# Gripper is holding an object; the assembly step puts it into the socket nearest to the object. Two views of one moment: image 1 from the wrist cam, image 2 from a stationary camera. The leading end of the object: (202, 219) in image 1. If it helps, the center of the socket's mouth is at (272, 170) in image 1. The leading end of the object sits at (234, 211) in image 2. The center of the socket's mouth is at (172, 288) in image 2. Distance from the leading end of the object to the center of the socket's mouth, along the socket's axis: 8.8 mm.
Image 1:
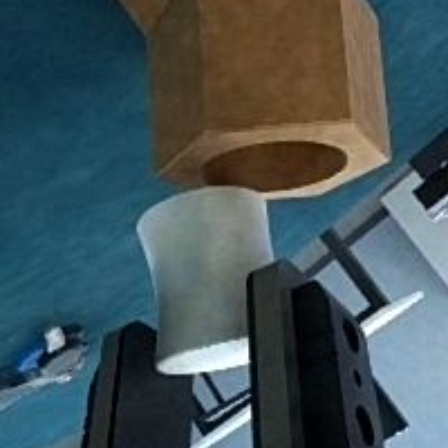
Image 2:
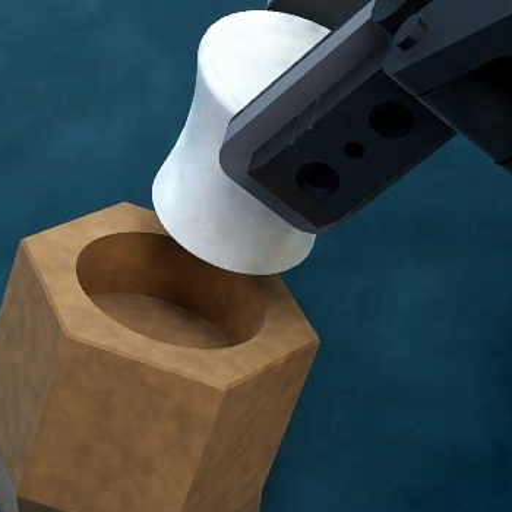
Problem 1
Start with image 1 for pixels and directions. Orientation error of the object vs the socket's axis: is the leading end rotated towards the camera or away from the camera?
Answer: away
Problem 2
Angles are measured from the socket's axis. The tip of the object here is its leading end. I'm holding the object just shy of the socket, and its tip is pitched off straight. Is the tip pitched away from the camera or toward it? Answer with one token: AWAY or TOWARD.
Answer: AWAY
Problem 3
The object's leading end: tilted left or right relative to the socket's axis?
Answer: left
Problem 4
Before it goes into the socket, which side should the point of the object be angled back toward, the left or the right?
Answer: It should be angled back toward the right.
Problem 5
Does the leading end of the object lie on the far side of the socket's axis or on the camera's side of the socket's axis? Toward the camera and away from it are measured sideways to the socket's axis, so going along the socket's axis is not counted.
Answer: far side
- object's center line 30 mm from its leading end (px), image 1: (231, 352)
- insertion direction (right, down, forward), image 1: [-0.07, -0.99, 0.09]
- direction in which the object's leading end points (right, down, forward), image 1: [-0.21, -0.95, 0.25]
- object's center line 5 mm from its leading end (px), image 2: (244, 190)
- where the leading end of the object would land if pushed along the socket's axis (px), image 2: (219, 254)
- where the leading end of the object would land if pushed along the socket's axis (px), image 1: (199, 179)
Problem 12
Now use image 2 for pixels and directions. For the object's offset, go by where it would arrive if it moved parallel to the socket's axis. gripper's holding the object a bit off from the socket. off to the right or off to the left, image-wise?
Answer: to the right
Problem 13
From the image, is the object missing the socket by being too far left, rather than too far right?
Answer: No
